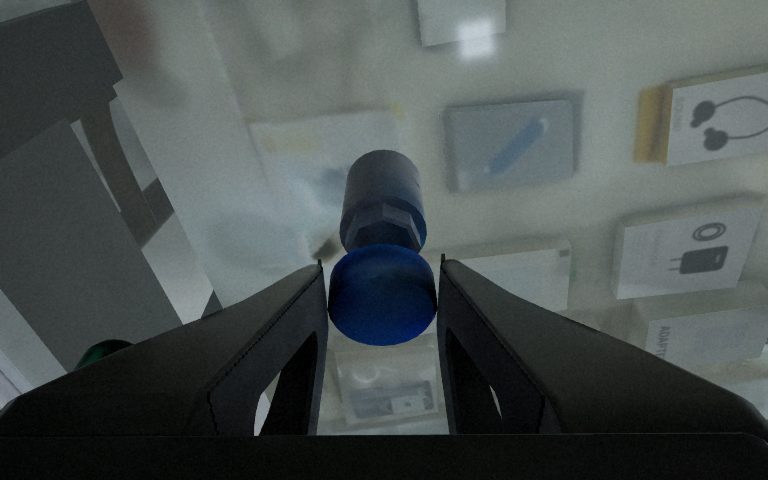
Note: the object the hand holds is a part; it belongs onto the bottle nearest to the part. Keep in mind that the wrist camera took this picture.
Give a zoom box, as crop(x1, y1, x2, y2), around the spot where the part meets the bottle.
crop(280, 210, 460, 390)
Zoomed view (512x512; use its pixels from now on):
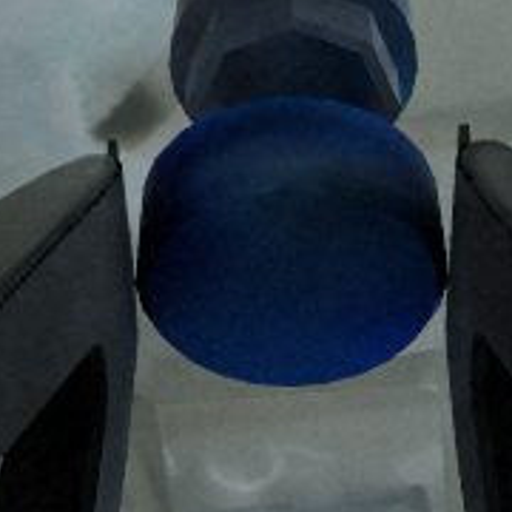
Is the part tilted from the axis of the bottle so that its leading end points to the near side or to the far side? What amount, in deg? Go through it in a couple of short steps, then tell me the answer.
If it were straight, the part would be seen about 39° from end-on
It's seen about 45° from end-on
Its rear end leans 45 - 39 = 6° to the far side, so its leading end points to the near side
So: Near side, 6 degrees
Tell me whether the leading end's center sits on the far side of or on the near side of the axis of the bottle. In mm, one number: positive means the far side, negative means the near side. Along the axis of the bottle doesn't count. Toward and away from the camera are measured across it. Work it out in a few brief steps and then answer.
Leading end at x=290, y=209, bottle at x=293, y=108
Gap along the axis ≈ 15.4 mm
Pushed straight on, it lands at x=291, y=109
Its miss has a component of 0.6 px to the far side
Scale that way ≈ 8.54 px/mm
Offset = 0.6 / 8.54 = 0.1 mm
So: 0.1
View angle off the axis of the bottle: 35 degrees
